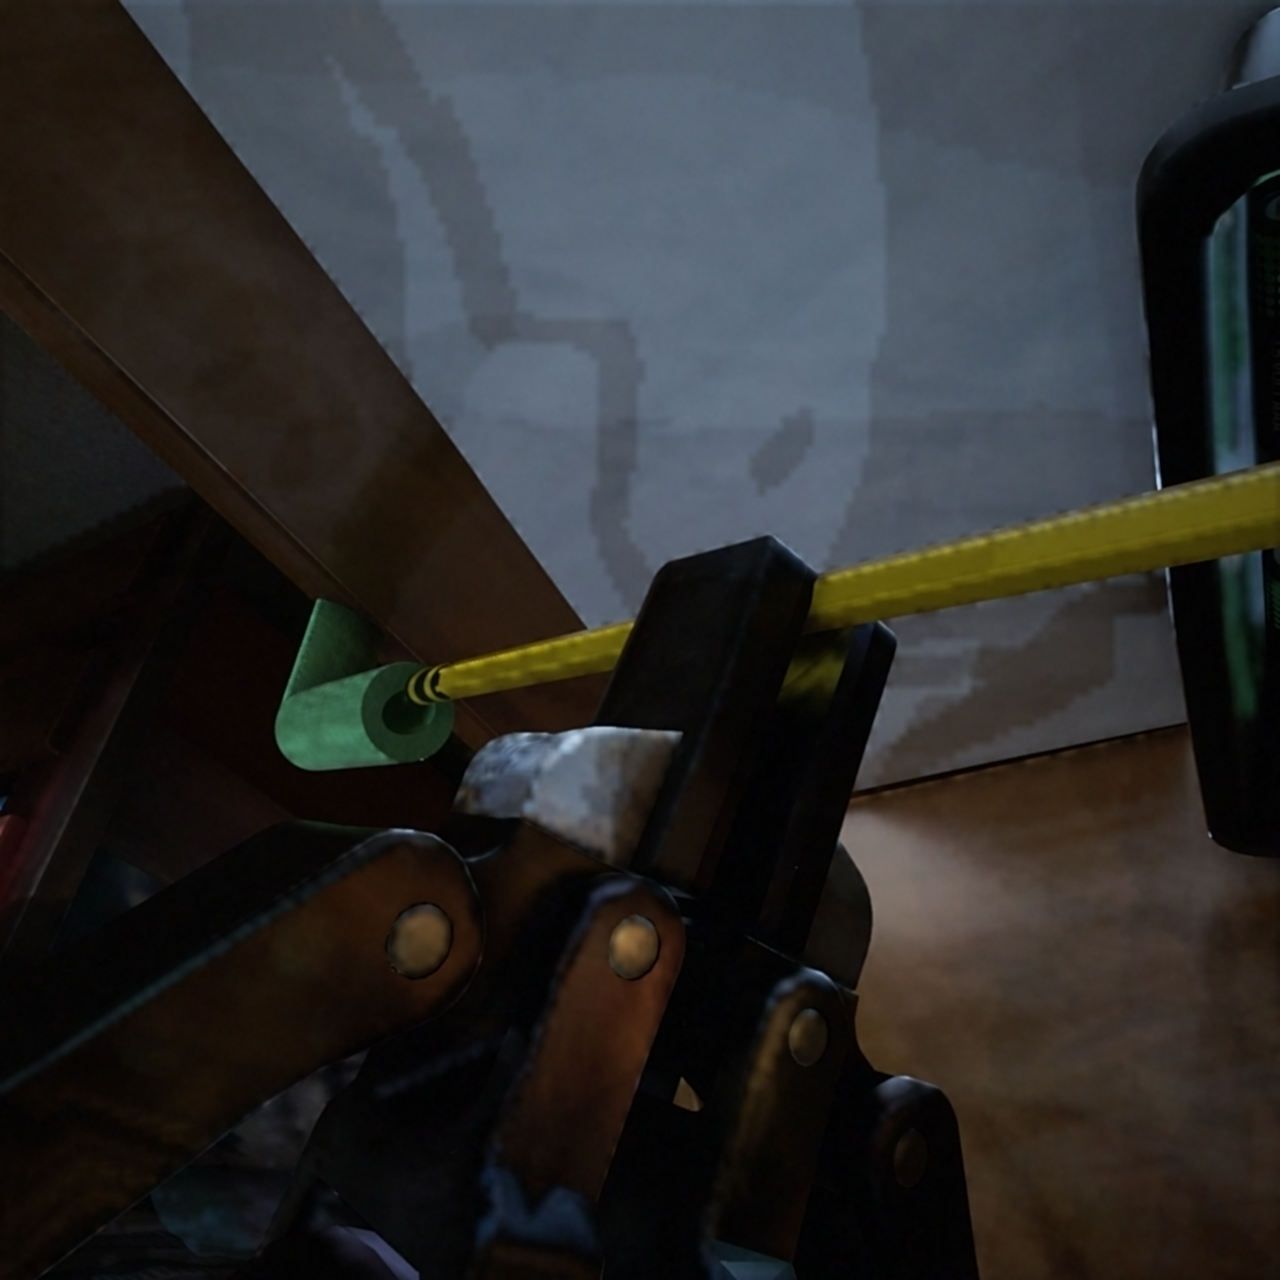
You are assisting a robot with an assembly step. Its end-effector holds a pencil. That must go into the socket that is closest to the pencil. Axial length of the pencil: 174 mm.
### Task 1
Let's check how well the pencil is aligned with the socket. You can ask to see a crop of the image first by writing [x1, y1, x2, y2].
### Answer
[370, 600, 520, 750]
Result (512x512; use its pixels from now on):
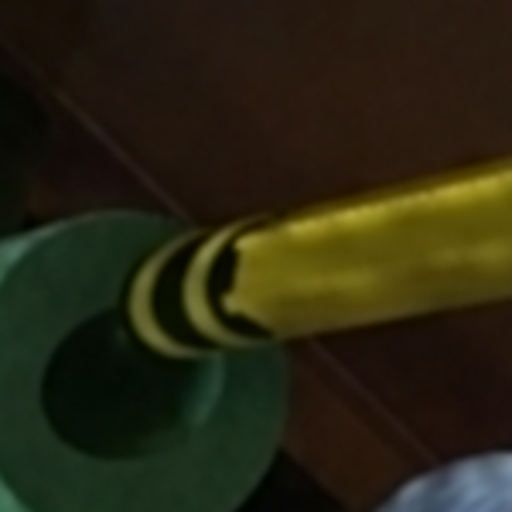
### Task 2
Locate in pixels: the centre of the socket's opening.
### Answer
(133, 381)
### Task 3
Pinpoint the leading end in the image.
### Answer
(179, 302)
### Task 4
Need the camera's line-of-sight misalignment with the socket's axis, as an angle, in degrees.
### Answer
23
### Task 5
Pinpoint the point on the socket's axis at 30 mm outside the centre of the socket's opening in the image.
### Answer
(379, 335)
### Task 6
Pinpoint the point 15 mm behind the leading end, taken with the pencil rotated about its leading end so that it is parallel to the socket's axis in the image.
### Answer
(301, 275)
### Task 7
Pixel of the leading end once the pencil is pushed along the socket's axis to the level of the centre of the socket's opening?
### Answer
(123, 315)
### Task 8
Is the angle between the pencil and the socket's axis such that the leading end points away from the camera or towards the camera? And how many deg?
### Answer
1° towards
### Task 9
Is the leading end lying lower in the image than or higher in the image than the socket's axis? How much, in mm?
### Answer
4 mm higher
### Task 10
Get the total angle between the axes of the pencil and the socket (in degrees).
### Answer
1
